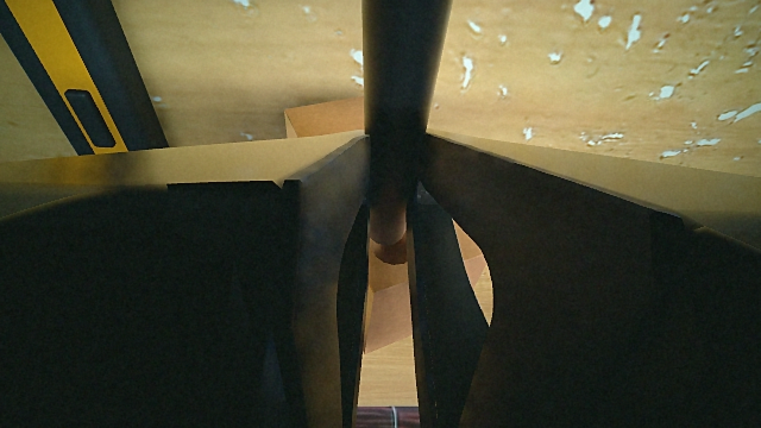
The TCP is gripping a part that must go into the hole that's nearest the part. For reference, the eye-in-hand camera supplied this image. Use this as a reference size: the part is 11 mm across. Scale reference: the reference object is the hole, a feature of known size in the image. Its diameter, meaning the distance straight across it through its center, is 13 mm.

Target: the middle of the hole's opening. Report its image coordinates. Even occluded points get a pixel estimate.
(393, 246)

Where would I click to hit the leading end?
(385, 228)

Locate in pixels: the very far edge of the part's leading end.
(388, 211)

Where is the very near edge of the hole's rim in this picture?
(390, 264)

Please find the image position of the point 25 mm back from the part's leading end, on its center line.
(389, 183)

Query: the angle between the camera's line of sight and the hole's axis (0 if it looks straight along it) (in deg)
37°

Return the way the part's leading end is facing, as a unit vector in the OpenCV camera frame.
[-0.02, 0.43, 0.90]

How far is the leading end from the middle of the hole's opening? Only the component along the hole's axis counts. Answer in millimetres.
5.4 mm

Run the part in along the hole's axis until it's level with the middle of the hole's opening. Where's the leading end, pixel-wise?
(383, 240)

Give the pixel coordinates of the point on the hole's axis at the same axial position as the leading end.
(395, 234)

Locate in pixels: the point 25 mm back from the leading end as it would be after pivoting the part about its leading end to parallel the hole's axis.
(396, 161)

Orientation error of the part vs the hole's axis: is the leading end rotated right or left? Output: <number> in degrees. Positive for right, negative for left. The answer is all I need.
1

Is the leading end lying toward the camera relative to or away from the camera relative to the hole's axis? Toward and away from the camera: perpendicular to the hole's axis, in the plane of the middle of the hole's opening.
away

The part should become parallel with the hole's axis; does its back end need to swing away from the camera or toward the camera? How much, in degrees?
away, 16°

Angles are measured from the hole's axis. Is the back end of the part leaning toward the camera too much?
Yes
